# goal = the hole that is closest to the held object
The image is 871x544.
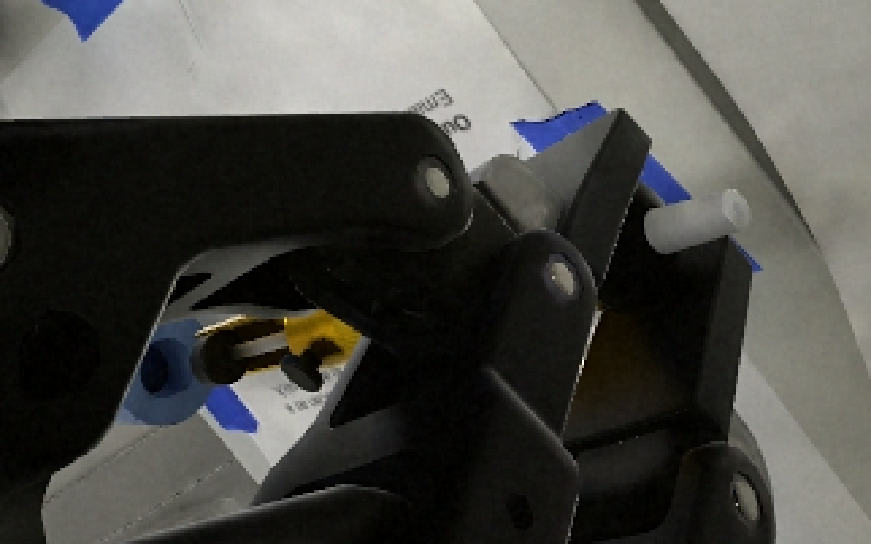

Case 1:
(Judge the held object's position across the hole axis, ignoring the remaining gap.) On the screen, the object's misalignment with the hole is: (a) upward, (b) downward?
(a) upward
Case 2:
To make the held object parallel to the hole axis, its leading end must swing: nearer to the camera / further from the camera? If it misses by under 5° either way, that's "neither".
neither
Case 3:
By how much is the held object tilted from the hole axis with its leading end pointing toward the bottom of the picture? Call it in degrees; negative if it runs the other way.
3
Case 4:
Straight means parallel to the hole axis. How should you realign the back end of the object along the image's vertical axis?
Tilt it down
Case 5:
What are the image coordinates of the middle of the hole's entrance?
x=167, y=367
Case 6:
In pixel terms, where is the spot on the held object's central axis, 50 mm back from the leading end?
x=286, y=336
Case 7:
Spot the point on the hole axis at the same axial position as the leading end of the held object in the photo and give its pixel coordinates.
x=208, y=362
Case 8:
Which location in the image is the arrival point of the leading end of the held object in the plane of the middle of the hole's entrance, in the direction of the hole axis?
x=173, y=362
